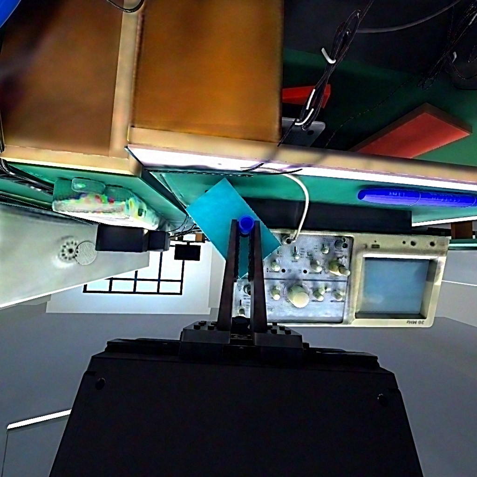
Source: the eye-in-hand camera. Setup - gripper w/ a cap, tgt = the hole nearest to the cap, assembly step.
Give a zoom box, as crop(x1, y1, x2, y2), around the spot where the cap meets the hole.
crop(200, 180, 300, 280)
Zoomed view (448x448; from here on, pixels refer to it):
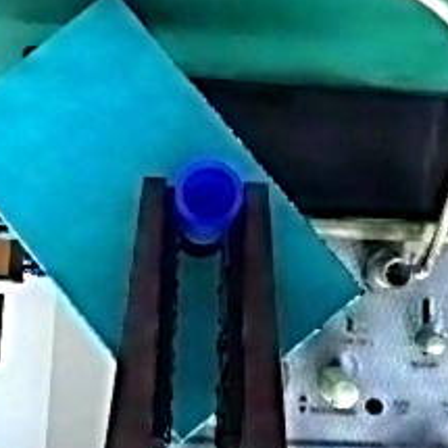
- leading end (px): [203, 222]
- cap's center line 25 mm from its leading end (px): [208, 194]
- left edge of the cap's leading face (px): [179, 222]
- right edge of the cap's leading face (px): [226, 222]
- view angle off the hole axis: 6°
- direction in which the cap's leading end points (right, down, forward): [0.01, 0.13, 0.99]
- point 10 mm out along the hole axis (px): [201, 225]
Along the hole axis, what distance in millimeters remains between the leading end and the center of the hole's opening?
Hard to tell from nearly end-on: roughly 7 to 23 mm. A side view would settle it.
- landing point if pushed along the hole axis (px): [200, 231]
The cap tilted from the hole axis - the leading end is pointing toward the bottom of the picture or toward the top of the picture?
down
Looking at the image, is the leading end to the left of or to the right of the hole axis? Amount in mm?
0 mm
